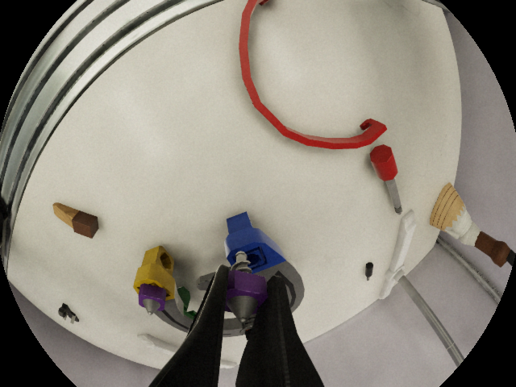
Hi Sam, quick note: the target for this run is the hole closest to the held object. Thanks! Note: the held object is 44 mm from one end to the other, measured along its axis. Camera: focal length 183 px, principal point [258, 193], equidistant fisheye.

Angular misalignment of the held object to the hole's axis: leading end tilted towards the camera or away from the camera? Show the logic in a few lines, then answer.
Leading end at [240, 254]
30 mm back along its center line: [242, 296]
If it were straight, that would be at [252, 296]
The difference has a component of 1.9 px towards the camera
At about 1.03 px/mm, that's 1.9 / 1.03 = 1.8 mm
Its rear end leans asin(1.8 / 30) = 3° that way, so its leading end points away from the camera
So: Away
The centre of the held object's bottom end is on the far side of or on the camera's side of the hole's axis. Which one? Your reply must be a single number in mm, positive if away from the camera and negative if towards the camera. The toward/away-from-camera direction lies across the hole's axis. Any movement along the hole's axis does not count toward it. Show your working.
Leading end at [240, 254], hole at [251, 260]
Gap along the axis ≈ 7.4 mm
Pushed straight in, it lands at [238, 245]
Its miss has a component of 17.7 px towards the camera
Scale that way ≈ 1.05 px/mm
Offset = 17.7 / 1.05 = 16.9 mm
So: -16.9
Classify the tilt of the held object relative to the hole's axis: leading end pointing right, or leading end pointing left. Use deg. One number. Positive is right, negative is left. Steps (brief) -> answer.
Leading end at [240, 254]
30 mm back along its center line: [242, 296]
If it were straight, that would be at [252, 296]
The difference has a component of 9.3 px left
At about 2.11 px/mm, that's 9.3 / 2.11 = 4.4 mm
Its rear end leans asin(4.4 / 30) = 8° that way, so its leading end points right
So: 8
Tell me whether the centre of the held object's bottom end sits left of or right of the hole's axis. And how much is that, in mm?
Left, 5.0 mm
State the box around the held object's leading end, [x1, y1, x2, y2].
[235, 250, 246, 257]
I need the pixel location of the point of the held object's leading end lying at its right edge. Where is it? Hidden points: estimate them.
[246, 253]
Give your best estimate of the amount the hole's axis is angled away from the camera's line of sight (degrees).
49°
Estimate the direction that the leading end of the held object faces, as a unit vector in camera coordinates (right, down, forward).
[-0.09, -0.42, 0.90]
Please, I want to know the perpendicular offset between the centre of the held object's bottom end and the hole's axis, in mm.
17.7 mm
